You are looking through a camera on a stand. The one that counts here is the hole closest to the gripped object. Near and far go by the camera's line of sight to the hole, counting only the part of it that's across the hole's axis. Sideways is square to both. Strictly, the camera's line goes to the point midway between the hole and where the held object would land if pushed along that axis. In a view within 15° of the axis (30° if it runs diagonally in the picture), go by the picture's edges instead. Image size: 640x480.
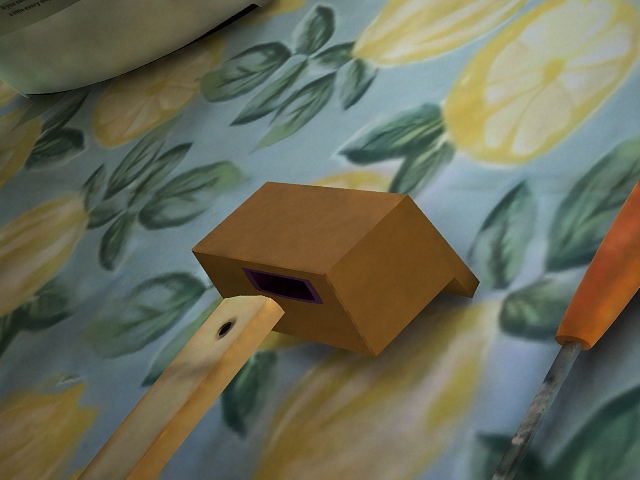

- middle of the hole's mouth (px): x=282, y=286
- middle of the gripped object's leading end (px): x=257, y=301
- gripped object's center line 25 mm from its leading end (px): x=203, y=369
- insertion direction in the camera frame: [0.67, -0.63, 0.41]
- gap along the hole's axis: 8 mm
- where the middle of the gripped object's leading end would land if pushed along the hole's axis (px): x=277, y=283
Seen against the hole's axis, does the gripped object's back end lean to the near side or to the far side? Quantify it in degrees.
0°
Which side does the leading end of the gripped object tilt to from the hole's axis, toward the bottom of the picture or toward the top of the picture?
up
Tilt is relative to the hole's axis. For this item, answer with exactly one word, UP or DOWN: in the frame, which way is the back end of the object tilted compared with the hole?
DOWN
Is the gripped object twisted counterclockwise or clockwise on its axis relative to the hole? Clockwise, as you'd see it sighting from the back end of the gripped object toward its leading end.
counterclockwise
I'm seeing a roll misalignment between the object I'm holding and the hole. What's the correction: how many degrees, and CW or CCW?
7° CW
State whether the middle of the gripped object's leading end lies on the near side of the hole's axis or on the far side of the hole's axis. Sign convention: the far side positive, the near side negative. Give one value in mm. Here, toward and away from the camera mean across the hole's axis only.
1
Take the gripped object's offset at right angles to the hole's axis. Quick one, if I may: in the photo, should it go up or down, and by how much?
Down, 2 mm
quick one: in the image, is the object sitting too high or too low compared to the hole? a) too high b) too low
a
